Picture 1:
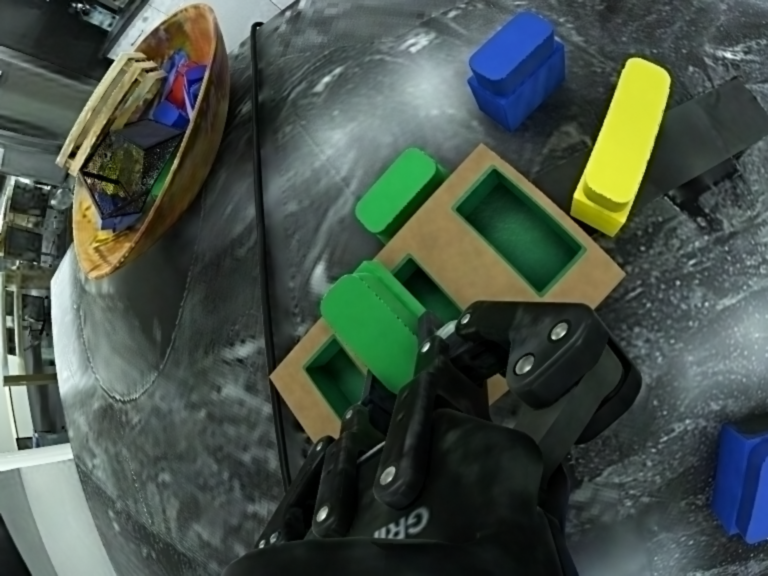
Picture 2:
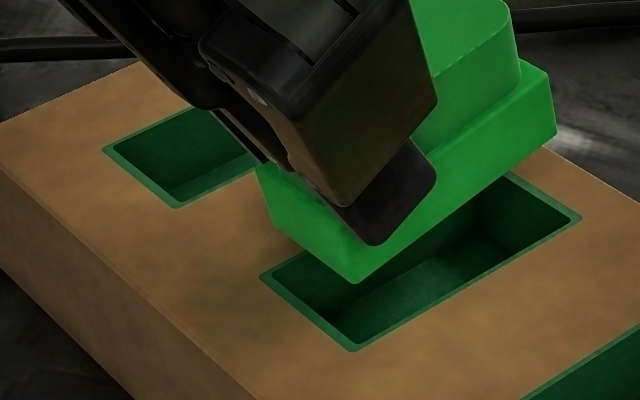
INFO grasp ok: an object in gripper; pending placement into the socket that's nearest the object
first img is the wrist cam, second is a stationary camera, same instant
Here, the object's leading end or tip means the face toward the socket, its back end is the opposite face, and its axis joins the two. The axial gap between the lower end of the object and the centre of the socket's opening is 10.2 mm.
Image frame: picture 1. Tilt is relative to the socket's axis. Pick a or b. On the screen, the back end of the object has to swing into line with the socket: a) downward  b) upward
b

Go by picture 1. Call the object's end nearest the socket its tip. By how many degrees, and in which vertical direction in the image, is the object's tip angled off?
9° up

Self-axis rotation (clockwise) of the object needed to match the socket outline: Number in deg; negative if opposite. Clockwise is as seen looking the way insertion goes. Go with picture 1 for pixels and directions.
0

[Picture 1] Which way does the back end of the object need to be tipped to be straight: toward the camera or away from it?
The back end needs to be tipped away from the camera.

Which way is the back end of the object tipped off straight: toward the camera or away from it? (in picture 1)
The back end is tipped toward the camera.

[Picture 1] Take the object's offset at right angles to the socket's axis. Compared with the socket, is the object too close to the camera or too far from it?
Too far

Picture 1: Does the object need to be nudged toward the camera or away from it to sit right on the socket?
Toward it
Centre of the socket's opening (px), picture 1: [427, 318]
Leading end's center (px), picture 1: [398, 322]
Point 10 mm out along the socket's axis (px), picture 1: [421, 318]
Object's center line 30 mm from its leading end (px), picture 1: [379, 333]
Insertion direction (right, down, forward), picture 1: [0.44, 0.07, 0.90]
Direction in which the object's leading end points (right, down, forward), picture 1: [0.33, -0.08, 0.94]
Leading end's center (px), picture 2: [415, 178]
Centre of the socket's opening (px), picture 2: [422, 247]
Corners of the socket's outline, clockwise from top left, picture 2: [268, 274], [479, 160], [573, 220], [357, 345]
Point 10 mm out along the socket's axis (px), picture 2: [421, 212]
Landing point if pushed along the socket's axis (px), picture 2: [417, 213]
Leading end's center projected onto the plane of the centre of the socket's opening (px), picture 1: [405, 321]

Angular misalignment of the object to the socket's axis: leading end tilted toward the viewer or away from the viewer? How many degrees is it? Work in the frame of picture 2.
Away, 6 degrees

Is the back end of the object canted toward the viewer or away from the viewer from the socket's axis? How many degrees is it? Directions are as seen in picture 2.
Toward, 6 degrees
